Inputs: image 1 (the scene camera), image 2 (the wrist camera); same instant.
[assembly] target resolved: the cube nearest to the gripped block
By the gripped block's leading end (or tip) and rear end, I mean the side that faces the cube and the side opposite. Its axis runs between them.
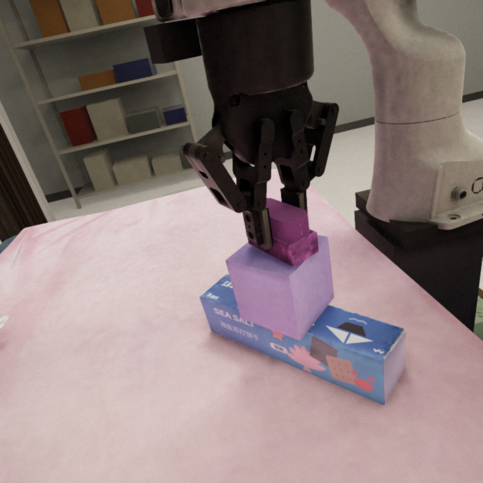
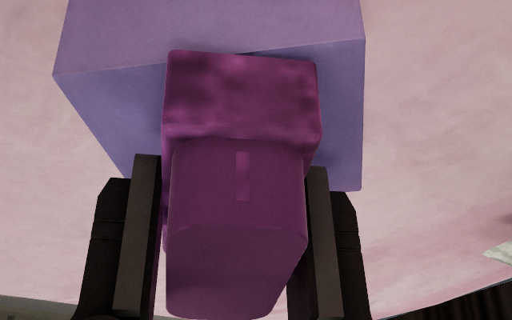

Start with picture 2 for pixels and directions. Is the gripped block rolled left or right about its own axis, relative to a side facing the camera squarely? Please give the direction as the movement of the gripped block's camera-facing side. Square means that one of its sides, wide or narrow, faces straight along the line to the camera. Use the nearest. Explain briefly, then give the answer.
Across its leading end, its midline runs from (167,136) to (289,144)
Square to the camera, that would run from (167,139) to (290,141)
So it's rolled about 5° right
Final answer: right

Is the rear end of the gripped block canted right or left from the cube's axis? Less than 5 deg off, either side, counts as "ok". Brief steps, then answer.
Leading end at (229,140)
30 mm back along its center line: (227,251)
If it were straight, that would be at (227,252)
The difference has a component of 0.6 px right
At about 4.47 px/mm, that's 0.6 / 4.47 = 0.1 mm
Its rear end leans asin(0.1 / 30) = 0° that way
Final answer: ok

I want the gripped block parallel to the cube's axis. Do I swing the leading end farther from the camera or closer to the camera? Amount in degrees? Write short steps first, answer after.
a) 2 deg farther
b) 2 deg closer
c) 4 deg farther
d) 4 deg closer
Leading end at (229,140)
30 mm back along its center line: (227,251)
If it were straight, that would be at (227,252)
The difference has a component of 1.3 px closer to the camera
At about 1.61 px/mm, that's 1.3 / 1.61 = 0.8 mm
Its rear end leans asin(0.8 / 30) = 2° that way, so its leading end points farther from the camera
Final answer: b

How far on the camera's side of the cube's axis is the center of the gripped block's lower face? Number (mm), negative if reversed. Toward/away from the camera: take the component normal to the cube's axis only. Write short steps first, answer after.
Picture 2: leading end at (229,140), cube at (230,144)
Picture 1: leading end at (281,246), cube at (277,247)
Let g be the gap along the axis, d the offset away from picture 2's camera, and s the offset to the right in picture 2
s ≈ -0.2 mm
In picture 2 it looks -1.1 mm out along the axis: 0.85 g + 0.53 d = -1.1
In picture 1 it looks 4.4 mm across the axis (right is positive): -0.64 d - 0.77 s = 4.4
Solving: g = 2.8 mm, d = -6.6 mm
Final answer: 6.6

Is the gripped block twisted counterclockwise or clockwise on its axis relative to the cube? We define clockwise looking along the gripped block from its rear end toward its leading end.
clockwise
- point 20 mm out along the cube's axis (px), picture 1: (273,228)
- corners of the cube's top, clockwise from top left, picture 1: (223,260), (267,225), (329,235), (289,276)
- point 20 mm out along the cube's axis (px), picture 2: (228,213)
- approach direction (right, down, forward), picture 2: [-0.01, -0.86, 0.51]
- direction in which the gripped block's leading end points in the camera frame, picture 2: [-0.01, -0.85, 0.53]
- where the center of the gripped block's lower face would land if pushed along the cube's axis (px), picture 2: (229,130)
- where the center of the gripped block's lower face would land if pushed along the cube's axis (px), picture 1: (282,249)

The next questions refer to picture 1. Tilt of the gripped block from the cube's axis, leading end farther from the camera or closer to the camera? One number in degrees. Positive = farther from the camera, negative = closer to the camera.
1
